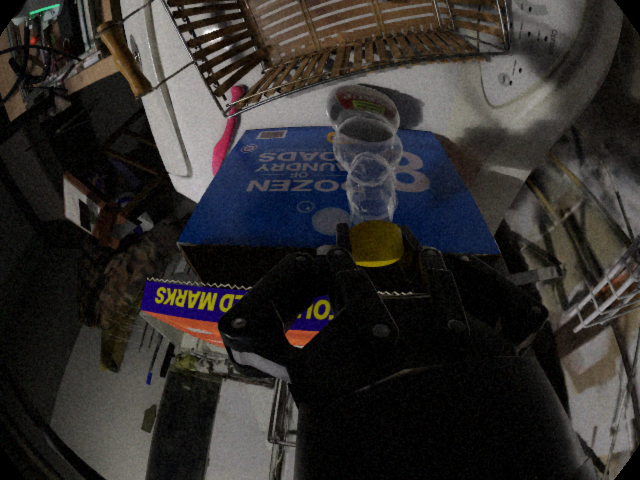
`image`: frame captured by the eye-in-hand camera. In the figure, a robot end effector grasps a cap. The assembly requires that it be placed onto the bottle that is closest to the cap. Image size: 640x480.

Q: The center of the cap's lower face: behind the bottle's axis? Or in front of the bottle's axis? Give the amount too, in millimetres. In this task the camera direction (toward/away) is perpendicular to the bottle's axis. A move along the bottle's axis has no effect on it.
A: 3.0 mm behind
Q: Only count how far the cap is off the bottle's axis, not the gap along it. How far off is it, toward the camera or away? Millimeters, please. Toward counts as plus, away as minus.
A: -3.0 mm
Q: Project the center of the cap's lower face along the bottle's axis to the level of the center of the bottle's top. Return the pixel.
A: (372, 218)
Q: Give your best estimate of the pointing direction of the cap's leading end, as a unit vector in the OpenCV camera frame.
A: [0.01, -0.87, 0.49]
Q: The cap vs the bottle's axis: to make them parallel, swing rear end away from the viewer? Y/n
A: no
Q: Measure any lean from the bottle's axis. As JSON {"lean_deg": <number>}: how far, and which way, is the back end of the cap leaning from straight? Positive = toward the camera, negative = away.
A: {"lean_deg": -14}
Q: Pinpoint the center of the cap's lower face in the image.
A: (373, 234)
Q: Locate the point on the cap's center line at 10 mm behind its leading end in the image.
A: (375, 248)
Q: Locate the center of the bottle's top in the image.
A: (372, 215)
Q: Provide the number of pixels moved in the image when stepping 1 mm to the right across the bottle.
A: 1.5
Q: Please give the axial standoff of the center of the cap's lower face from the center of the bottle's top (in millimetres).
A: 15.0
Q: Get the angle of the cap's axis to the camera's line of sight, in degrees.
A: 60
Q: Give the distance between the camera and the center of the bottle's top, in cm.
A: 17.5 cm
